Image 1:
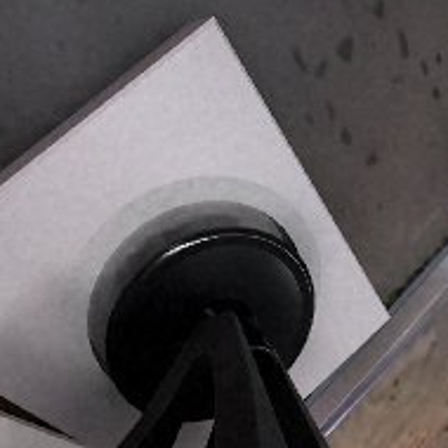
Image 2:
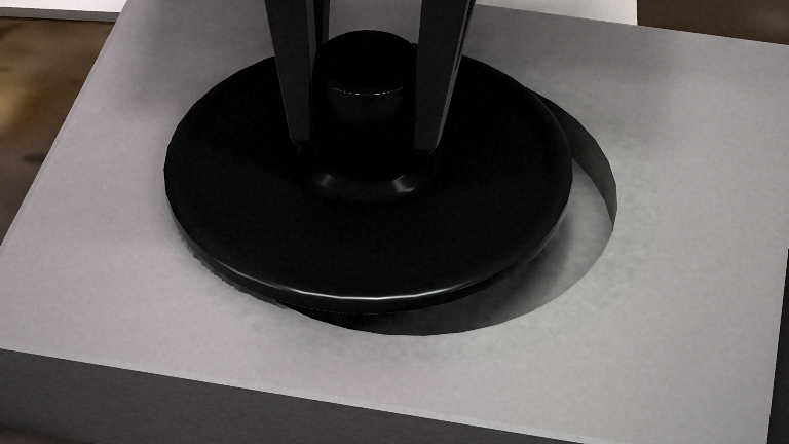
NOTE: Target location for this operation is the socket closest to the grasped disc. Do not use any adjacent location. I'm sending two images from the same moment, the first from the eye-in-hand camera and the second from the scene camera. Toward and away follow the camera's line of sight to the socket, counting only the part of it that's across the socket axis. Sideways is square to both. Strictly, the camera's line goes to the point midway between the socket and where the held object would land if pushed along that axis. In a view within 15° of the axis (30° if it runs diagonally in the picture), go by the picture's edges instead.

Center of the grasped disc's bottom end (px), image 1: [218, 327]
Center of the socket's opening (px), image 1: [207, 309]
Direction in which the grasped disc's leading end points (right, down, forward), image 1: [-0.43, -0.37, 0.82]
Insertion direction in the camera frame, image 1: [-0.43, -0.36, 0.83]
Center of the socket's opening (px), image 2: [411, 189]
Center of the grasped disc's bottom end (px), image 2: [368, 174]
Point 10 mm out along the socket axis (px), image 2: [411, 148]
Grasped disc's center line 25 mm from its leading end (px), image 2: [367, 68]
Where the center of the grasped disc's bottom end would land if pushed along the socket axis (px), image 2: [368, 177]
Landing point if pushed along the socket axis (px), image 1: [217, 326]

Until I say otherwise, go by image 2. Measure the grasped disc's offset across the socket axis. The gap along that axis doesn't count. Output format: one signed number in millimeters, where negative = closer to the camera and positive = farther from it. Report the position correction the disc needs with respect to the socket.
-3

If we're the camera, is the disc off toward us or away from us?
away from us

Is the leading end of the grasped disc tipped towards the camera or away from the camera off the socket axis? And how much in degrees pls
Towards, 1°
